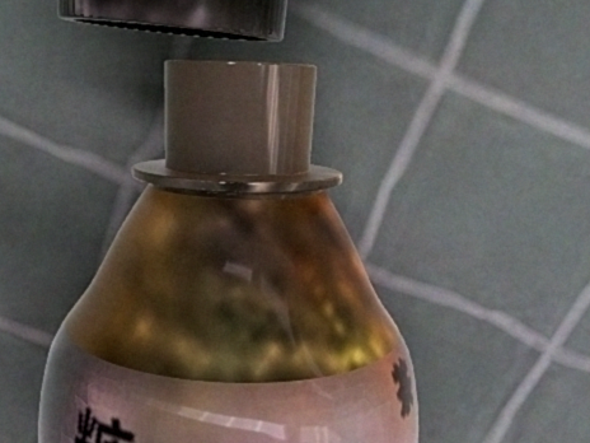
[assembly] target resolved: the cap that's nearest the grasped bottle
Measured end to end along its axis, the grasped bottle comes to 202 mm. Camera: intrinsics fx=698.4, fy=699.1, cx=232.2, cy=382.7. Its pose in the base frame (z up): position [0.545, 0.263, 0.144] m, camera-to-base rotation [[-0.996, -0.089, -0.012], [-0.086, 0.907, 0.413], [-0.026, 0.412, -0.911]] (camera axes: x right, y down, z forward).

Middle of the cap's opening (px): (171,29)
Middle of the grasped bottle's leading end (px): (240,63)
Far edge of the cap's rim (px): (175,33)
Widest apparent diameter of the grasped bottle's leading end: 152 px
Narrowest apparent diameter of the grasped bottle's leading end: 5 px
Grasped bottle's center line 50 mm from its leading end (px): (231,380)
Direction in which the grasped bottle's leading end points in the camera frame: [0.03, -0.92, -0.39]
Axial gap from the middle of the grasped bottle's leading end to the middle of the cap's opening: 3 mm
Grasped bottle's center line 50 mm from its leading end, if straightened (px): (215,377)
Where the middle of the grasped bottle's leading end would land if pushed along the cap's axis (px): (243,36)
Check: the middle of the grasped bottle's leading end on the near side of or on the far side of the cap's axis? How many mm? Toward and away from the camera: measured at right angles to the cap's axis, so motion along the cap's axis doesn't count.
Can't tell exactly from this view: somewhere between 7 mm to the near side and 6 mm to the far side. I'd look again from closer, or from another side.
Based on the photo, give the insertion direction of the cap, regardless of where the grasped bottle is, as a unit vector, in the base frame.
[0.00, -1.00, 0.00]
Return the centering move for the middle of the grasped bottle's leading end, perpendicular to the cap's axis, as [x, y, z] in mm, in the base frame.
[10.2, 0.0, 0.2]
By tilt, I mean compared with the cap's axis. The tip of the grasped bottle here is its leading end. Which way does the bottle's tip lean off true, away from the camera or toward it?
Away
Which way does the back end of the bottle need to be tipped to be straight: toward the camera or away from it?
The back end needs to be tipped away from the camera.
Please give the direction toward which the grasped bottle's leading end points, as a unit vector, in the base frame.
[0.06, -1.00, -0.02]
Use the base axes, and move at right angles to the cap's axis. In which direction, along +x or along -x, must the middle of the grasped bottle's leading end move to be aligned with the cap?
+x
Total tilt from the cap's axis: 4°
